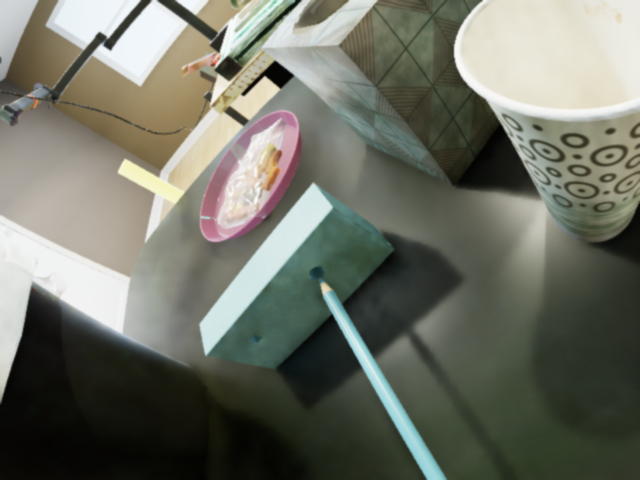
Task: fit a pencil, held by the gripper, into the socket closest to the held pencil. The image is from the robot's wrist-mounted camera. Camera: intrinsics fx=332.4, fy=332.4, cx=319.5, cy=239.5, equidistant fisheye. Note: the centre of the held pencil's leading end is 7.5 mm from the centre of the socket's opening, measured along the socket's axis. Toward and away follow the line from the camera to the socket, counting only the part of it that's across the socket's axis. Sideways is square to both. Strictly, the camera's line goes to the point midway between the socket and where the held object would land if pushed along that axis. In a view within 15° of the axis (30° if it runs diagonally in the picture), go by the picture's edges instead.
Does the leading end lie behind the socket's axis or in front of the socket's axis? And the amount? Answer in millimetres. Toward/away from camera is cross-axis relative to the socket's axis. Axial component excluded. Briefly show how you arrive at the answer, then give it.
Leading end at (319, 278), socket at (316, 273)
Gap along the axis ≈ 7.5 mm
Pushed straight in, it lands at (315, 270)
Its miss has a component of 3.0 px toward the viewer
Scale that way ≈ 1.08 px/mm
Offset = 3.0 / 1.08 = 2.8 mm
Answer: In front, 2.8 mm
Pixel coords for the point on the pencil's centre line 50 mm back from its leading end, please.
(356, 342)
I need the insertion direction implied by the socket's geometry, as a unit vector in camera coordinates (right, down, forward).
[-0.37, -0.58, 0.73]
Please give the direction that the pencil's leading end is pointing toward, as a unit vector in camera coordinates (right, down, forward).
[-0.37, -0.58, 0.73]
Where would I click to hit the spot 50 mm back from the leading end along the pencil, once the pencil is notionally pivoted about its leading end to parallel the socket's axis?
(356, 342)
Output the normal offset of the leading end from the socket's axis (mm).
2.8 mm
